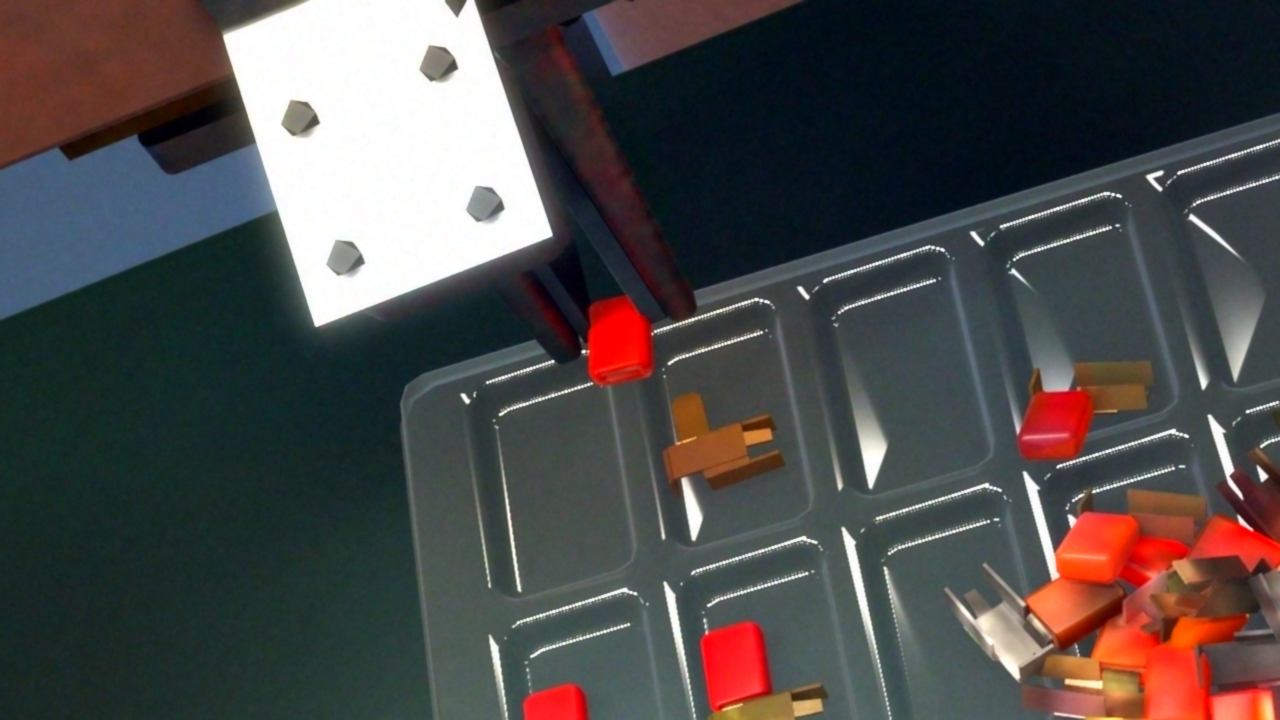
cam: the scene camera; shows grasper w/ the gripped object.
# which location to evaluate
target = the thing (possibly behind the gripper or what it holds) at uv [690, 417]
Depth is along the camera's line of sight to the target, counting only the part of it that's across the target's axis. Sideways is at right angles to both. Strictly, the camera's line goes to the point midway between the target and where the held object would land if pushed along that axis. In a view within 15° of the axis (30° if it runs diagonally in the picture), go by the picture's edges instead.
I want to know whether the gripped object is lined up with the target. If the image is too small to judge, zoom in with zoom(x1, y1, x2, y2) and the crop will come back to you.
zoom(570, 290, 820, 540)
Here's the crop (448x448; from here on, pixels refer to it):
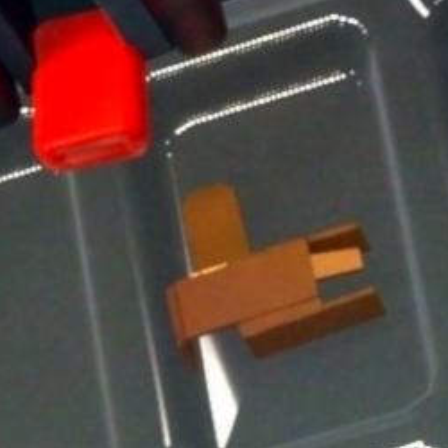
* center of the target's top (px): (215, 228)
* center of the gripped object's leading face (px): (100, 102)
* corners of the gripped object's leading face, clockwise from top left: (47, 50), (148, 27), (154, 155), (51, 177)
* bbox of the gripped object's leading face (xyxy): [47, 27, 154, 177]
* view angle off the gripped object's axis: 36.5°
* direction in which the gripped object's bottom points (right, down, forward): [0.33, 0.49, 0.81]
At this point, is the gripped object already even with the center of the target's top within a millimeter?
no
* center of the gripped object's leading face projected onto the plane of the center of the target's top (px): (192, 253)
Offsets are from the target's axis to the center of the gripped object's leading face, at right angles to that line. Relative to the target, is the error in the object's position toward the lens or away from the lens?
Toward the lens
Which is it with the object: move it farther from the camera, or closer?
Move it farther from the camera, 0.9 mm.
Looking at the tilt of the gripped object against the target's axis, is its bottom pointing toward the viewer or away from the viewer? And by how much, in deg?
0.6° away
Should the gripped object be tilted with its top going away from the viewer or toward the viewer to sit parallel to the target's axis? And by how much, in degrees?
0.6° away
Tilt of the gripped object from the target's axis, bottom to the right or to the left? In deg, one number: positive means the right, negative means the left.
1.7
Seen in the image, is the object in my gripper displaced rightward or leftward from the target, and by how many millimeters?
Leftward, 2.5 mm
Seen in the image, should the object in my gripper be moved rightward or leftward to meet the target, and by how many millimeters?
Rightward, 2.5 mm
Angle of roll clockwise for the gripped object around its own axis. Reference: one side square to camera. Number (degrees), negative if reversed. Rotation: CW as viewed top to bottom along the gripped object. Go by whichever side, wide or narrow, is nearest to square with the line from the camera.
26.7
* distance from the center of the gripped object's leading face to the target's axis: 2.6 mm
